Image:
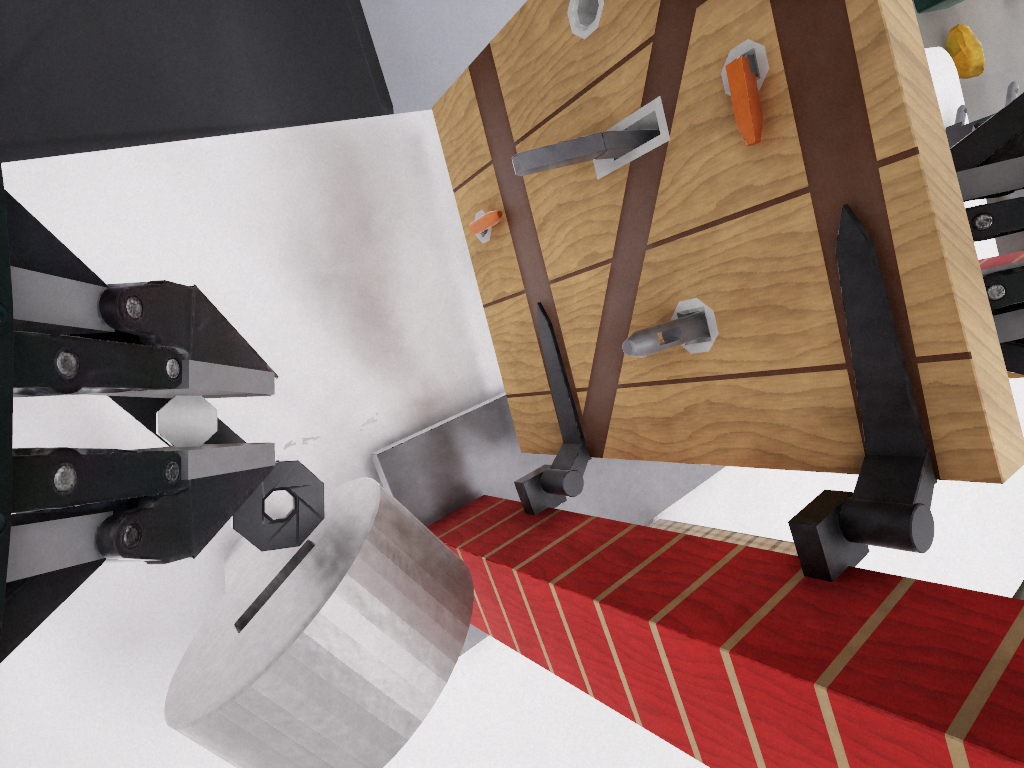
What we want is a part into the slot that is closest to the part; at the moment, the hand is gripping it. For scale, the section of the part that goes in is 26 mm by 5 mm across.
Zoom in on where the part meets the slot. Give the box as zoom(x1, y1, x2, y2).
zoom(40, 340, 430, 730)
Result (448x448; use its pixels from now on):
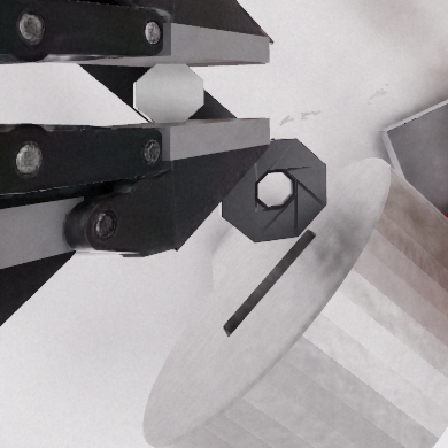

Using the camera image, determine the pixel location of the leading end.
(310, 219)

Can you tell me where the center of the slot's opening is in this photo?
(270, 280)

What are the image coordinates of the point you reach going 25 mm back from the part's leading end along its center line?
(239, 158)

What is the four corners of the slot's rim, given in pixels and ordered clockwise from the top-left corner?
(307, 228), (317, 234), (228, 337), (222, 326)

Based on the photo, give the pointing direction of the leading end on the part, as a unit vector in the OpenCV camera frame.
[0.62, 0.71, 0.33]

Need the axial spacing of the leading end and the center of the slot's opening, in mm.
4

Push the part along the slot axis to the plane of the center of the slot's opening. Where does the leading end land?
(320, 227)

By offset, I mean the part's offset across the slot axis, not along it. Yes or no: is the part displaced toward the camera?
Yes

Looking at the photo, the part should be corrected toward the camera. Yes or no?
No

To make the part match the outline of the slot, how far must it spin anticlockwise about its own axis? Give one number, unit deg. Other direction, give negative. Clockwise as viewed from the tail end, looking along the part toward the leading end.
0

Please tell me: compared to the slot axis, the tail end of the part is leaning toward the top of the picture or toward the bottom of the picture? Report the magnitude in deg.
0°

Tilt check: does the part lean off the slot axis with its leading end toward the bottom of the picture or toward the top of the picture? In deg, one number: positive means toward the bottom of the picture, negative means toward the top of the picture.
0
